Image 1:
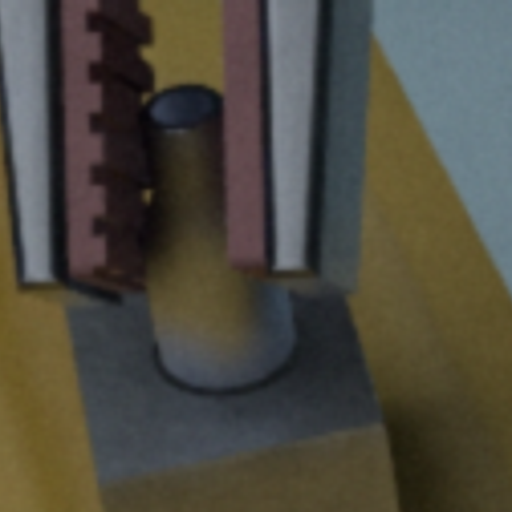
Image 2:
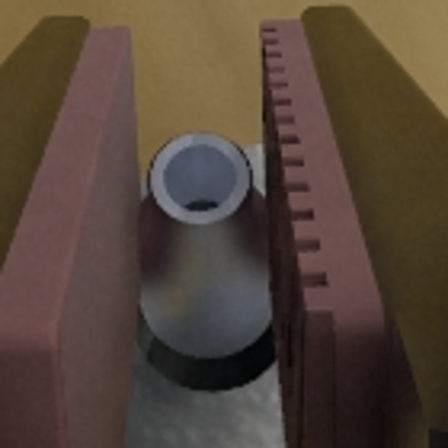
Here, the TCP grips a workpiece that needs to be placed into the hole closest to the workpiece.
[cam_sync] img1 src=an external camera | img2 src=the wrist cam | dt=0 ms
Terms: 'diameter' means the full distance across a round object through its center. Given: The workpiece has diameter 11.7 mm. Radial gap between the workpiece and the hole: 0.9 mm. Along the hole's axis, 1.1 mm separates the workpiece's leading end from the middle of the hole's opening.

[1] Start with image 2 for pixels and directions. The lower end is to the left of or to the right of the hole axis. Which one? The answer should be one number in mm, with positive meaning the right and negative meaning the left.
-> -0.2
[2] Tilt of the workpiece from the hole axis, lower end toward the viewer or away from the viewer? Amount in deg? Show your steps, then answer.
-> Lower end at [208, 293]
20 mm back along its center line: [201, 205]
If it were straight, that would be at [201, 197]
The difference has a component of 7.8 px toward the viewer
At about 12.64 px/mm, that's 7.8 / 12.64 = 0.6 mm
Its top leans asin(0.6 / 20) = 2° that way, so its lower end points away from the viewer
=> 2° away
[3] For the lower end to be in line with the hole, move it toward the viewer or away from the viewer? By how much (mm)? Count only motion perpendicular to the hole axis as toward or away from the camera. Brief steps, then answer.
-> Image 2: lower end at [208, 293], hole at [212, 316]
Image 1: lower end at [228, 348], hole at [230, 345]
Let g be the gap along the axis, d the offset away from image 2's camera, and s the offset to the right in image 2
s ≈ -0.2 mm
In image 2 it looks 1.9 mm out along the axis: 0.33 g + 0.94 d = 1.9
In image 1 it looks -0.2 mm out along the axis: 0.78 g - 0.61 d + 0.13 s = -0.2
Solving: g = 1.1 mm, d = 1.6 mm
=> 1.6 mm toward
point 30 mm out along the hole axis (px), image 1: [173, 61]
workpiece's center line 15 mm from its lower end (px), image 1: [201, 207]
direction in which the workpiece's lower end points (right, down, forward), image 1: [0.11, 0.73, 0.68]
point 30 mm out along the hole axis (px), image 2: [201, 165]
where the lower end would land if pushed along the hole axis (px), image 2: [208, 298]
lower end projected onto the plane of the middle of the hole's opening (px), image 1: [230, 357]
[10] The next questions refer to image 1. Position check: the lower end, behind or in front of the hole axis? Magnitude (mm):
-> 1.7 mm in front
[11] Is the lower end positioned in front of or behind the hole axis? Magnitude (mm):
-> 1.7 mm in front
